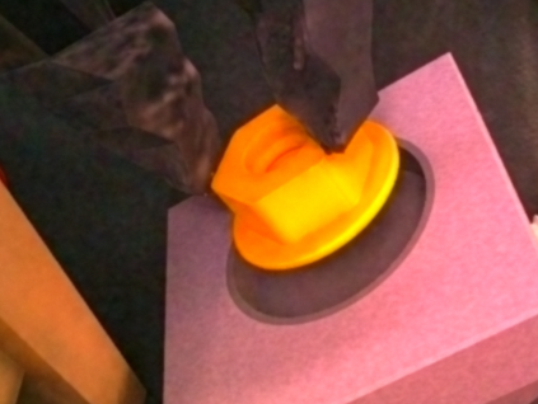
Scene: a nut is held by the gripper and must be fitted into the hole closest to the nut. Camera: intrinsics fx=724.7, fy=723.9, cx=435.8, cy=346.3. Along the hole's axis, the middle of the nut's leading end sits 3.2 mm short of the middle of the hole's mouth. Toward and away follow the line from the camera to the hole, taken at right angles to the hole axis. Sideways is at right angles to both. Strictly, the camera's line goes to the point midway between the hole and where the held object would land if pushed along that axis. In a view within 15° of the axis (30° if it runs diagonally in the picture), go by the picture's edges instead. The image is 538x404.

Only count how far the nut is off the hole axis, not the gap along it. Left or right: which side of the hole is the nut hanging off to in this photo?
right
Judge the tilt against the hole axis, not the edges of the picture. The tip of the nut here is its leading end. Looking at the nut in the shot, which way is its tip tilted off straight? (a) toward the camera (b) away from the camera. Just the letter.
a
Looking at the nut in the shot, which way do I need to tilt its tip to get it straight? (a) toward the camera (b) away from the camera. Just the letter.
b
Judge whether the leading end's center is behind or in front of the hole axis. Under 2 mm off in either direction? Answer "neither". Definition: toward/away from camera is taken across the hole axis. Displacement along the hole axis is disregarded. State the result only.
behind
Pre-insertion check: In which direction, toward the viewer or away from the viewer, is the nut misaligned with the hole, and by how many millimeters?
Away from the viewer, 3.7 mm
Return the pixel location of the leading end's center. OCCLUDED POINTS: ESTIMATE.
(316, 195)
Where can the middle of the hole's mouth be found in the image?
(325, 223)
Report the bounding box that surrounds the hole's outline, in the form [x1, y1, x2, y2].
[233, 141, 426, 317]
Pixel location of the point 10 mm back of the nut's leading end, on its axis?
(285, 156)
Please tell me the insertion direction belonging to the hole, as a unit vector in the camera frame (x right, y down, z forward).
[0.41, 0.51, 0.76]
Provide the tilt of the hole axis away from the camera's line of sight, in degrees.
54
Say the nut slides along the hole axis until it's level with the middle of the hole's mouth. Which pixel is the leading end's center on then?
(326, 207)
